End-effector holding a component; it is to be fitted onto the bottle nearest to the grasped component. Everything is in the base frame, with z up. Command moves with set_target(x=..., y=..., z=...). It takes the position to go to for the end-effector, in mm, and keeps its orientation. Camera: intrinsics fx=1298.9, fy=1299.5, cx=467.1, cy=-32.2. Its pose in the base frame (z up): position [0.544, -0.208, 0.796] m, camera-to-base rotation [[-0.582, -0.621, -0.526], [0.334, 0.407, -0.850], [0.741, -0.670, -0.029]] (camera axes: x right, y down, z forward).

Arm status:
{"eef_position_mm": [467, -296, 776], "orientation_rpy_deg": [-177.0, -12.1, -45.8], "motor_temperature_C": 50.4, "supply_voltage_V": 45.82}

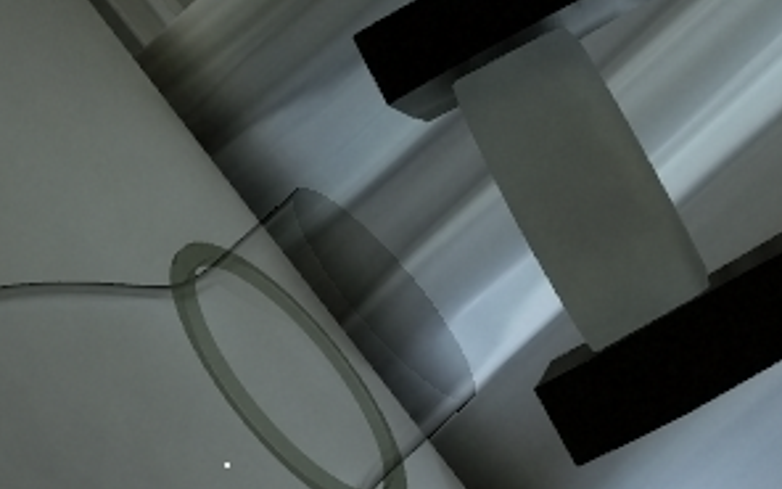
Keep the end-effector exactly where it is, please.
set_target(x=467, y=-296, z=776)
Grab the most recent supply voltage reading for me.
45.82 V
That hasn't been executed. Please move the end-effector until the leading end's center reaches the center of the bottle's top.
set_target(x=476, y=-290, z=764)
